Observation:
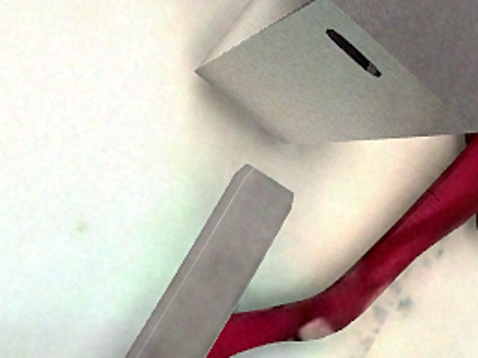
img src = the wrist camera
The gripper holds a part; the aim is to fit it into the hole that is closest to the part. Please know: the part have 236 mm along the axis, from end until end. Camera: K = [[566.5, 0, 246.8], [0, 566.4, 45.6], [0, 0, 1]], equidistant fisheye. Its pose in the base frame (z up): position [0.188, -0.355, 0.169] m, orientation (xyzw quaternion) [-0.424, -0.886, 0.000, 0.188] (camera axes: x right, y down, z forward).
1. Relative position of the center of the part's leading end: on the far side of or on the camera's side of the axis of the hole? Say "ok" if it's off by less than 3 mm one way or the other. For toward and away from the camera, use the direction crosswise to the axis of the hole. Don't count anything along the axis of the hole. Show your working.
Leading end at (270, 179), hole at (353, 53)
Gap along the axis ≈ 26.7 mm
Pushed straight in, it lands at (354, 55)
Its miss has a component of 1.7 px away from the camera
Scale that way ≈ 2.38 px/mm
Offset = 1.7 / 2.38 = 0.7 mm
=> ok
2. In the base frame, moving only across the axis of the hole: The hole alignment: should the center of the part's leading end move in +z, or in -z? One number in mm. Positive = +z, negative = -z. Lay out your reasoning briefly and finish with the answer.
Move right ≈ -0.3 mm, along [0.00, 0.94, 0.34]
Move away from the camera ≈ -0.7 mm, along [0.00, 0.34, -0.94]
z: -0.3 × 0.34 + -0.7 × -0.94 = 0.6 mm
=> 0.6
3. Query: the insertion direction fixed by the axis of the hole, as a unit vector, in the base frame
[-1.00, 0.00, 0.00]
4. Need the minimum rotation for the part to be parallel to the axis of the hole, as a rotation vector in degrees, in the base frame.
[0, 2, -5]
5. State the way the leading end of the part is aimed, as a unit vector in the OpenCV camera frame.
[0.49, -0.79, 0.36]
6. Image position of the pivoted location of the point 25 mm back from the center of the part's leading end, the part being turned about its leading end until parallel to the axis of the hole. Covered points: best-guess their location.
(181, 303)
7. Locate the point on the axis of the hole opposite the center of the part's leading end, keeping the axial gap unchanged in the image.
(269, 177)
